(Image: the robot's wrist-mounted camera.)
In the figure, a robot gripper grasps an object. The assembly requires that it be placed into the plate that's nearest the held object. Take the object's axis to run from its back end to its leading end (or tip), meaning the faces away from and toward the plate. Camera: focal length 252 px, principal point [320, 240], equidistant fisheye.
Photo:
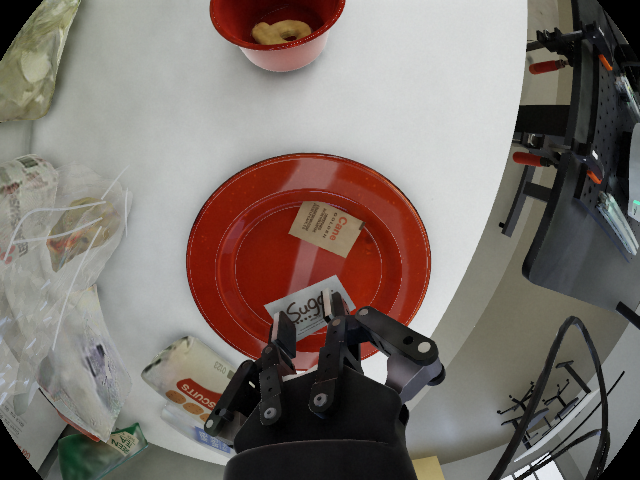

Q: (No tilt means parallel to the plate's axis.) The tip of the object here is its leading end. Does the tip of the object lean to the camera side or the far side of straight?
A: It leans to the far side, by 8°.

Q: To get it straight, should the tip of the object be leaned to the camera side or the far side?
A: Lean it 8° to the camera side.

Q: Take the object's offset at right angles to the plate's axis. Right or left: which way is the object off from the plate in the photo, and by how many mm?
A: Right, 5.9 mm

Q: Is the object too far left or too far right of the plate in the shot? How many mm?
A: Right, 5.9 mm

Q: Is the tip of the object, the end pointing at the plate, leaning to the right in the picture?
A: Yes

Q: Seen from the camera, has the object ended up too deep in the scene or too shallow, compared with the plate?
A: Too shallow
